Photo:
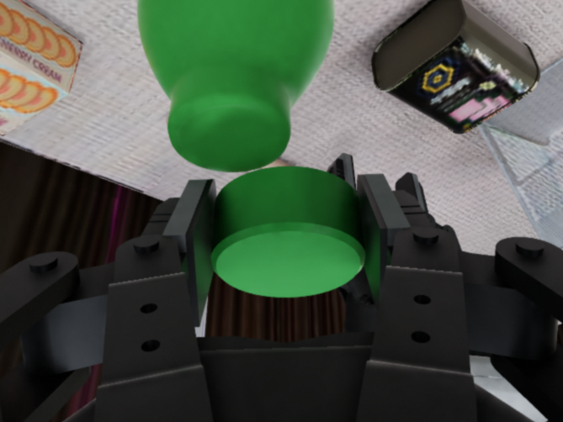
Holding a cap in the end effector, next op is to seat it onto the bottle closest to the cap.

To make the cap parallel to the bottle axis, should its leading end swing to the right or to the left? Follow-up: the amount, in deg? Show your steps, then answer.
Leading end at (287, 208)
10 mm back along its center line: (287, 240)
If it were straight, that would be at (287, 241)
The difference has a component of 0.2 px to the right
At about 3.76 px/mm, that's 0.2 / 3.76 = 0.1 mm
Its tail end leans asin(0.1 / 10) = 1° that way, so its leading end points to the left
So: Right, 1 deg
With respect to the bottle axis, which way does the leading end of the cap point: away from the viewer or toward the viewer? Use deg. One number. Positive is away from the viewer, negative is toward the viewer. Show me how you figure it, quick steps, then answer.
If it were straight, the cap would be seen about 59° from end-on
It's seen about 58° from end-on
Its tail end leans 59 - 58 = 1° toward the viewer, so its leading end points away from the viewer
So: +1
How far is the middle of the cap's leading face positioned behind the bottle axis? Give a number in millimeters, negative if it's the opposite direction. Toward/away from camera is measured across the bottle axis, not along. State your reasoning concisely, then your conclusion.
Leading end at (287, 208), bottle at (229, 139)
Gap along the axis ≈ 13.3 mm
Pushed straight on, it lands at (286, 168)
Its miss has a component of 28.3 px away from the viewer
Scale that way ≈ 2.08 px/mm
Offset = 28.3 / 2.08 = 13.6 mm
So: +13.6
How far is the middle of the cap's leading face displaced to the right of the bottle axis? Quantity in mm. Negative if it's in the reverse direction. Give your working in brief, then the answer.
Leading end at (287, 208), bottle at (229, 139)
Gap along the axis ≈ 13.3 mm
Pushed straight on, it lands at (286, 168)
Its miss has a component of 57.9 px to the right
Scale that way ≈ 3.53 px/mm
Offset = 57.9 / 3.53 = 16.4 mm
So: +16.4
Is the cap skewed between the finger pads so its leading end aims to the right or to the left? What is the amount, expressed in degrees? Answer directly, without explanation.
0 deg
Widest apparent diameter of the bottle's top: 121 px
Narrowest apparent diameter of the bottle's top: 73 px
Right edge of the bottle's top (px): (289, 140)
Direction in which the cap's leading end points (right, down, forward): [-0.02, -0.74, 0.68]
